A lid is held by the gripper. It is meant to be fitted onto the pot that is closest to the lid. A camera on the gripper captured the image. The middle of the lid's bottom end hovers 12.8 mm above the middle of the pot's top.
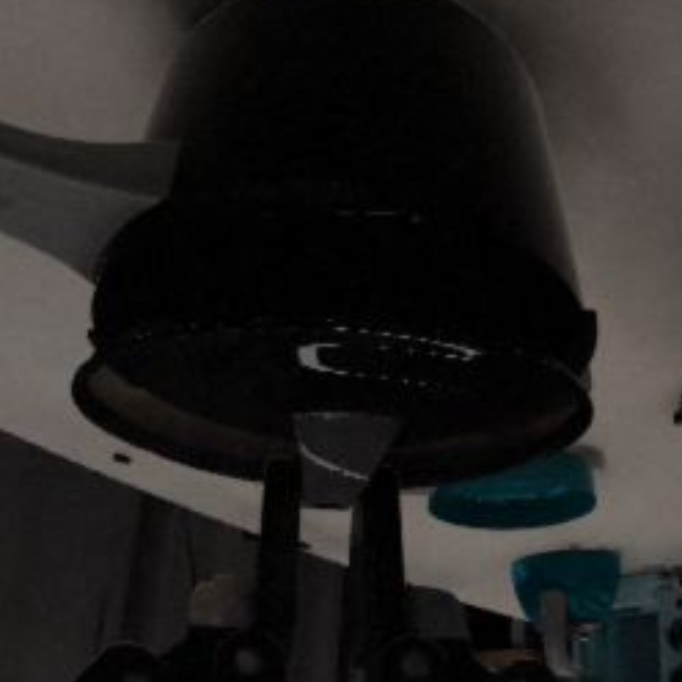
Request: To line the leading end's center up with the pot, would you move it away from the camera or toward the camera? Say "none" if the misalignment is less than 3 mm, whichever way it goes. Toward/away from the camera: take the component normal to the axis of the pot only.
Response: none
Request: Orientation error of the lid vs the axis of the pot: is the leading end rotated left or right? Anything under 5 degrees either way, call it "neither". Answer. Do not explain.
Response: neither
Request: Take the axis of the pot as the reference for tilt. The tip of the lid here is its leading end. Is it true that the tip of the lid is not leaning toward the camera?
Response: No
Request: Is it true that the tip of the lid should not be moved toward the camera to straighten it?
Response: Yes
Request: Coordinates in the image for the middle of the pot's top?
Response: [337, 360]
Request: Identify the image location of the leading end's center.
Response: [331, 411]
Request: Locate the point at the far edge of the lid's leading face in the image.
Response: [328, 466]
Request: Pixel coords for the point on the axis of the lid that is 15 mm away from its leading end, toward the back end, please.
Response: [328, 477]
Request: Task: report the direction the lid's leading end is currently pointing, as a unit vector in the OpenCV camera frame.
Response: [0.06, -0.90, 0.42]
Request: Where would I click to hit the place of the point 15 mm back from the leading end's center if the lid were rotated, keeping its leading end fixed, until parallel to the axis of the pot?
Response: [327, 475]
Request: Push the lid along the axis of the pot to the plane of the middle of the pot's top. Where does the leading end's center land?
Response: [334, 359]
